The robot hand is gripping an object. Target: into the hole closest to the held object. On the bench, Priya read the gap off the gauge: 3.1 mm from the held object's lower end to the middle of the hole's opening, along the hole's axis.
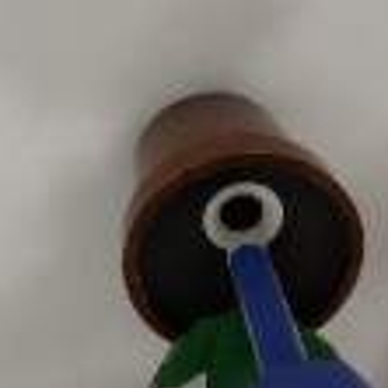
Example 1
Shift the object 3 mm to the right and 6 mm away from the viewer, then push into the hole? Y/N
No. That move goes the wrong way. Swing the object's rear end 2° away from the viewer, pivoting on its leading end. Shift the object 3 mm to the right and 6 mm toward the viewer. Then push it straight in.
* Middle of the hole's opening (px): [243, 218]
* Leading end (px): [243, 245]
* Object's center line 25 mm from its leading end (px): [262, 302]
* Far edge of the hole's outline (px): [251, 240]
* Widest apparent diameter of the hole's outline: 55 px
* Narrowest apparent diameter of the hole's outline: 46 px
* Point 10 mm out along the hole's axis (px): [251, 239]
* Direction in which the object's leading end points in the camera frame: [-0.04, -0.32, 0.95]
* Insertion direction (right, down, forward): [-0.06, -0.35, 0.93]
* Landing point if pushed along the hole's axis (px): [241, 239]
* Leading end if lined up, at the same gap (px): [245, 224]
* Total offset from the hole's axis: 7 mm
